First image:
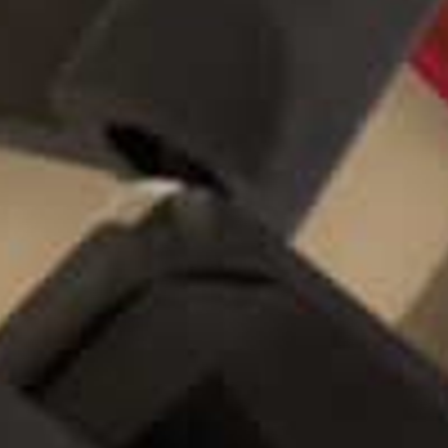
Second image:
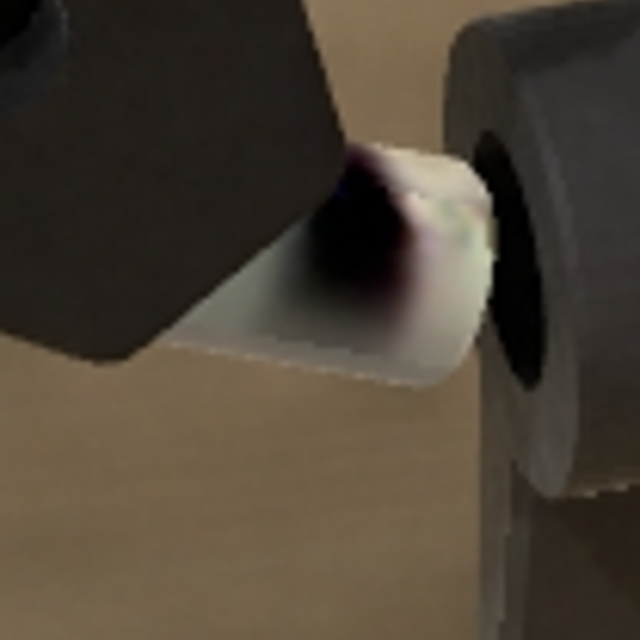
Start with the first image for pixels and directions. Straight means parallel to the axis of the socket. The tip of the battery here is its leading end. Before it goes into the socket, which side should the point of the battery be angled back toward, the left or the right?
It should be angled back toward the right.

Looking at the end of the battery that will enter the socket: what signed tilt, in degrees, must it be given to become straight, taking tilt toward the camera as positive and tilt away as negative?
20°

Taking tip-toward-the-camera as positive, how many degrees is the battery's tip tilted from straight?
-20 degrees

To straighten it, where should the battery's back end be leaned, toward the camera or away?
It should be leaned away from the camera.

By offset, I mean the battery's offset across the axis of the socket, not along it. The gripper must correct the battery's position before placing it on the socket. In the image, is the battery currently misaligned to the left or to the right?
To the right

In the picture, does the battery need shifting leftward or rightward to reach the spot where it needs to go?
It needs shifting leftward.
